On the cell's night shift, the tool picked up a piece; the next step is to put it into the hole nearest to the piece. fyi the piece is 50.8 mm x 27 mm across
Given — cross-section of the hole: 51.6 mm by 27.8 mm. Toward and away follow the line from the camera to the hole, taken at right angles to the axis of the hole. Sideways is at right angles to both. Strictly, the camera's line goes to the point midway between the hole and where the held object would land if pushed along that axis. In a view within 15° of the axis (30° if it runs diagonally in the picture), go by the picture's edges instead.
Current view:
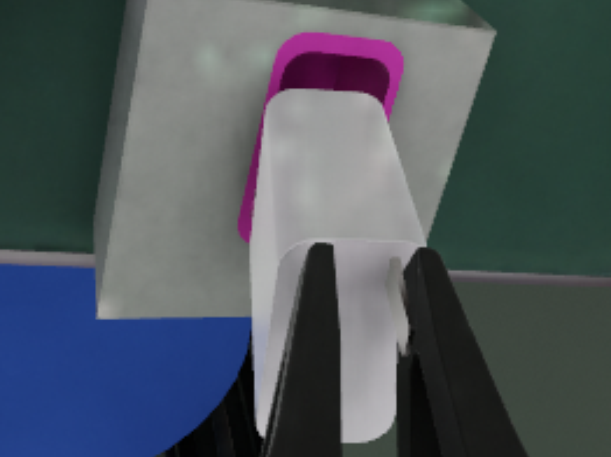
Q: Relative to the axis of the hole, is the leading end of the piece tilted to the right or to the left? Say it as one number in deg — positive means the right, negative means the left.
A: 9

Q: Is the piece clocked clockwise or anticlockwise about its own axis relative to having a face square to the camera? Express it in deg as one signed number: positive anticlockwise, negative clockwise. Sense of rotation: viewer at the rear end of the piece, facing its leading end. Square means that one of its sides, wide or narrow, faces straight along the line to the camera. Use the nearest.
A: -14

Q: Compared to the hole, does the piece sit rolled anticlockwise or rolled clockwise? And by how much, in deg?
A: 6° anticlockwise

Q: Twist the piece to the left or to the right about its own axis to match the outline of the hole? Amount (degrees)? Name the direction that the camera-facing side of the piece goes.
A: 6° right
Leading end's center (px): (314, 183)
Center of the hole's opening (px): (319, 147)
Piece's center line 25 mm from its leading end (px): (325, 254)
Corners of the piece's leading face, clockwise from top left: (268, 85), (388, 93), (354, 267), (247, 265)
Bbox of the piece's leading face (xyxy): [247, 85, 388, 267]
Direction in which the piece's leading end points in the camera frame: [-0.14, -0.47, 0.87]
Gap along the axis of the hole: 14.1 mm
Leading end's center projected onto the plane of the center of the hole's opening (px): (300, 152)
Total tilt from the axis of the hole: 10°
